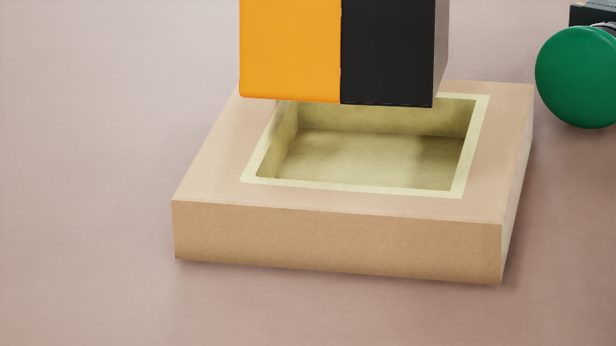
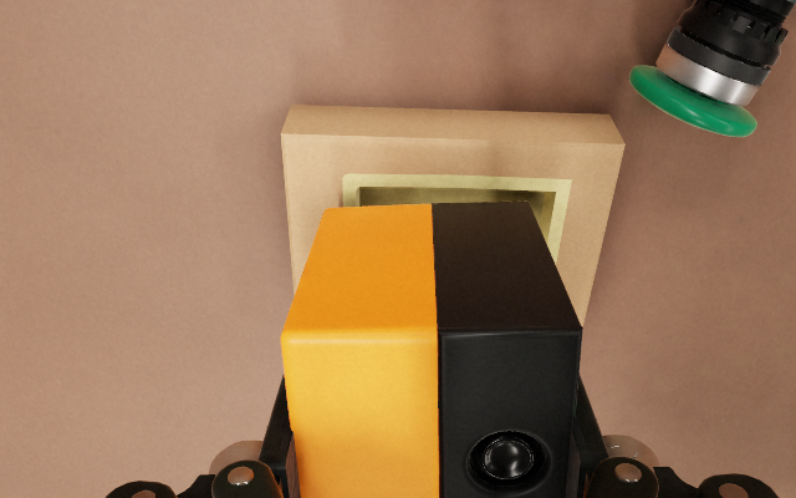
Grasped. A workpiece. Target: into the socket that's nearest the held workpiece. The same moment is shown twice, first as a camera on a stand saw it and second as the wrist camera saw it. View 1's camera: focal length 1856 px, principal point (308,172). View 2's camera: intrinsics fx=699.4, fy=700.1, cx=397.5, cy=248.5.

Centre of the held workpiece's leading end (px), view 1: (348,81)
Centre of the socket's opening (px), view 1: (369,137)
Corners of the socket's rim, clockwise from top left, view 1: (297,88), (476,99), (449,191), (253,177)
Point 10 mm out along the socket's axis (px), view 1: (369,110)
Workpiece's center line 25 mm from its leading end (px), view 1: (349,9)
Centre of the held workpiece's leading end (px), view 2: (428,300)
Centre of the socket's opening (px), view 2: (449,274)
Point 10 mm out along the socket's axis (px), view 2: (450,292)
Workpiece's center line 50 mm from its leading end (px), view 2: (430,389)
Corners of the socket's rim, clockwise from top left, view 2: (355,184), (556,190), (528,351), (358,345)
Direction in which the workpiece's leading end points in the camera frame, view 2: [0.03, -0.40, 0.91]
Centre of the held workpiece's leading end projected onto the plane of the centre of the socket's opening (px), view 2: (427,266)
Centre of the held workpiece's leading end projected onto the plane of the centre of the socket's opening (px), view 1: (348,131)
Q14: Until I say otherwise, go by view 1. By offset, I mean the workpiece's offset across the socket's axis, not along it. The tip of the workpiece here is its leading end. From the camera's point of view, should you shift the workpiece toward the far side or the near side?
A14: The near side
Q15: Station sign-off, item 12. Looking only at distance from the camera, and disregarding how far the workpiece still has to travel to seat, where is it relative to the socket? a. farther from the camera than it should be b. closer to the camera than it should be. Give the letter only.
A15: a
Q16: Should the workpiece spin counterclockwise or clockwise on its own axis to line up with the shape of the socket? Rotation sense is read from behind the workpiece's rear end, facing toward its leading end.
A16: Clockwise
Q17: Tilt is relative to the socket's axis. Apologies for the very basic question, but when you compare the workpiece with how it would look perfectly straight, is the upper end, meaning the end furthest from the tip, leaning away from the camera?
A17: Yes
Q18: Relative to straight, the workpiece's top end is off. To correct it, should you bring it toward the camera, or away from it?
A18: toward
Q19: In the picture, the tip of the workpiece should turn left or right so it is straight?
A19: right
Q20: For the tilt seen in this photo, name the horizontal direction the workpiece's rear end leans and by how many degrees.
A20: Right, 2°
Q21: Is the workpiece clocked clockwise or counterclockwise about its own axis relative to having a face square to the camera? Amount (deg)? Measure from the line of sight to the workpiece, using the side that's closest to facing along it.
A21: Clockwise, 7°
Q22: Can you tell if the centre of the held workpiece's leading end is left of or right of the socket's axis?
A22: Left
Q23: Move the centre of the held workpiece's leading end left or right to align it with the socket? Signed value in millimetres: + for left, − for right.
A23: -7
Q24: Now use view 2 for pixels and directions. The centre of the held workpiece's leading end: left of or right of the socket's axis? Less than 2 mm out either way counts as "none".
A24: Left
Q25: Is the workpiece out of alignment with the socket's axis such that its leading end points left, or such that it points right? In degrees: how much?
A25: Left, 1°
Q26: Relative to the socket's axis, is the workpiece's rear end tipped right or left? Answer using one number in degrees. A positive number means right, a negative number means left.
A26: 1
